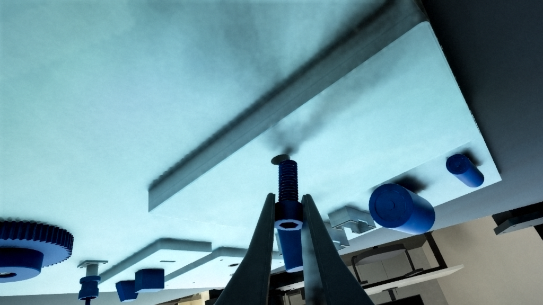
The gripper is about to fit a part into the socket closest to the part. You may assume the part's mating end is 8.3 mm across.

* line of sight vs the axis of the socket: 61°
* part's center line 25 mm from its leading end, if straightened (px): [302, 216]
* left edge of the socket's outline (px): [271, 162]
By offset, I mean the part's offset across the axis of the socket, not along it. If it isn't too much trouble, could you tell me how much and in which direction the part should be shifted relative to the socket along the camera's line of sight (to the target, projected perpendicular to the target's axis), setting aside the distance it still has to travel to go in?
2.3 mm away from the camera
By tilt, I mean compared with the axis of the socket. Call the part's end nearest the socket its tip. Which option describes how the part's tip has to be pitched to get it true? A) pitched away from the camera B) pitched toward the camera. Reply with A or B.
B
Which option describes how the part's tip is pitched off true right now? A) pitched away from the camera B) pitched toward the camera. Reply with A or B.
A
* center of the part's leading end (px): [287, 163]
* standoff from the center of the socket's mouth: 4.2 mm
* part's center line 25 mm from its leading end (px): [288, 217]
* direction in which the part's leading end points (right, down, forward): [0.03, -0.83, 0.55]
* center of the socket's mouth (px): [280, 159]
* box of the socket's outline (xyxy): [271, 154, 290, 165]
